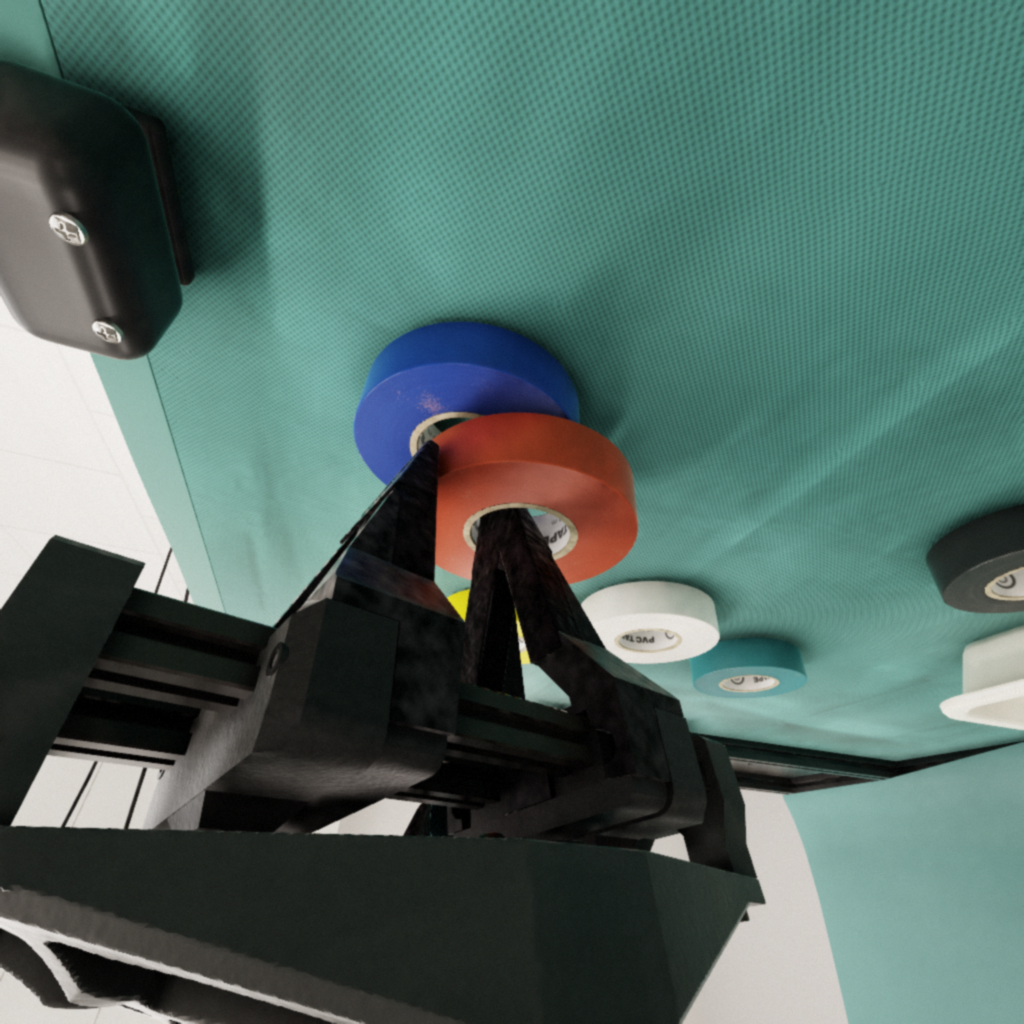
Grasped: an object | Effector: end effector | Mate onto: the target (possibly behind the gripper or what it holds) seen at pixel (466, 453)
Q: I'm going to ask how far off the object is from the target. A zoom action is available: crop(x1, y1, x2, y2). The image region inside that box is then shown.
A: crop(220, 250, 720, 750)
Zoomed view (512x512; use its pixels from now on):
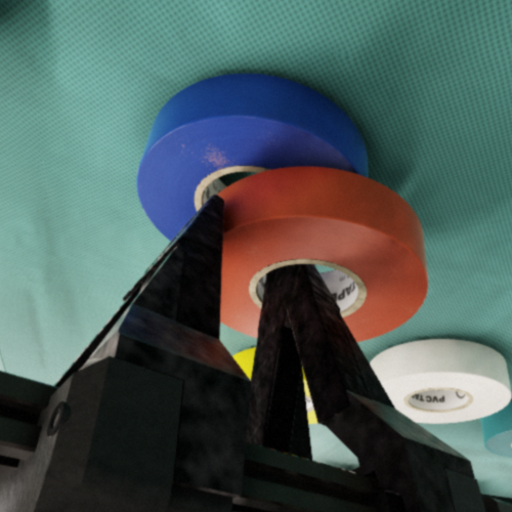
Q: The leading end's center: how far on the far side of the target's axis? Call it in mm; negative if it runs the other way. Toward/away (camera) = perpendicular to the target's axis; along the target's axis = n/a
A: 13
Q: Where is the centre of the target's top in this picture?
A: [252, 208]
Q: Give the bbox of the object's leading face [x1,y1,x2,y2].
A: [197, 164, 423, 304]
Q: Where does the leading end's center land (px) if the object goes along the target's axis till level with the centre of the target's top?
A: [310, 240]
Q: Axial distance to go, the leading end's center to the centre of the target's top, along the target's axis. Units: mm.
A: 2 mm
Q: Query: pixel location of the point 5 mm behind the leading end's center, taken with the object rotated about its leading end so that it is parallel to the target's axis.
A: [308, 258]
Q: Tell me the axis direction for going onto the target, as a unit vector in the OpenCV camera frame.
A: [0.06, -0.82, 0.57]
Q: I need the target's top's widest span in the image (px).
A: 234
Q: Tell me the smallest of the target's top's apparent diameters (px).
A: 155
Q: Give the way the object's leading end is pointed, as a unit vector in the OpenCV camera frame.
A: [0.05, -0.82, 0.57]
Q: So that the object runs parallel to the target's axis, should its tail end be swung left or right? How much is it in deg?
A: 0.6° left
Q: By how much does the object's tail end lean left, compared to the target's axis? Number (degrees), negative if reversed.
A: -0.6
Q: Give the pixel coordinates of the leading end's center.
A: [309, 246]
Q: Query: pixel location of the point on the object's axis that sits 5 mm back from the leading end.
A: [309, 258]
